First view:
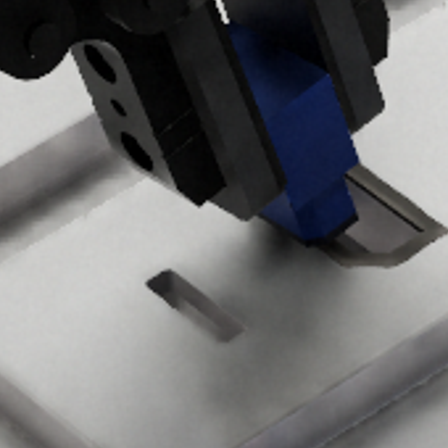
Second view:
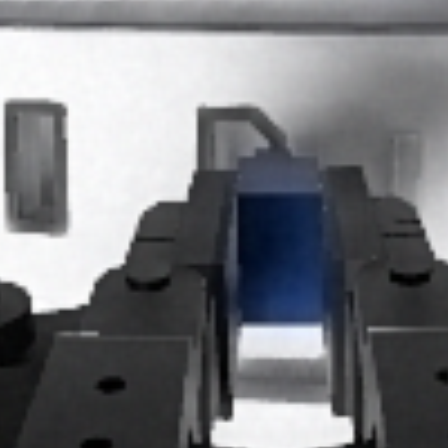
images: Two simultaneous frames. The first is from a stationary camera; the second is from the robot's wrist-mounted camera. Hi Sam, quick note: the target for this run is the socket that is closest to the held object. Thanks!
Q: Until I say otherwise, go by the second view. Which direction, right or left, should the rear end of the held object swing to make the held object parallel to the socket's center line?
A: Left
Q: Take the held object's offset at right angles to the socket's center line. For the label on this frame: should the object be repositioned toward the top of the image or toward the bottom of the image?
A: Top
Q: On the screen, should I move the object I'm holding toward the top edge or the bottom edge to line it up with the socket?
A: top
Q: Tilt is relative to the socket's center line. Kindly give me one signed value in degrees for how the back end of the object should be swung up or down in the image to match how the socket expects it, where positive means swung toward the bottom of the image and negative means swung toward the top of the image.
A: -9°
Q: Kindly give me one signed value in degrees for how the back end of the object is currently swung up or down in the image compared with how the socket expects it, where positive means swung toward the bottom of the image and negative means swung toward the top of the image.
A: +9°
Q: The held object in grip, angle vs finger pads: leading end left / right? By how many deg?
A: 0 degrees
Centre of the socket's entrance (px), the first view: (352,214)
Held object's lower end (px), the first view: (301,213)
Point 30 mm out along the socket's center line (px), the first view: (343,46)
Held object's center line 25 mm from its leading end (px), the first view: (250,77)
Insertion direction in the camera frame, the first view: [0.02, 0.76, 0.65]
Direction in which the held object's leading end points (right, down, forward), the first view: [0.25, 0.74, 0.63]
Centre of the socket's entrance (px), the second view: (240,176)
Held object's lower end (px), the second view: (278,195)
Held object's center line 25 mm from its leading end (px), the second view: (279,258)
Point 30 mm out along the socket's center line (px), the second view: (197,215)
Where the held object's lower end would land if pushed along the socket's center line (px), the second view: (281,192)
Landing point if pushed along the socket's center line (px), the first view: (302,228)
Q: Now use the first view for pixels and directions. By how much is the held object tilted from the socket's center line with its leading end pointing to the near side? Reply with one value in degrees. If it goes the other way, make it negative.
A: 1
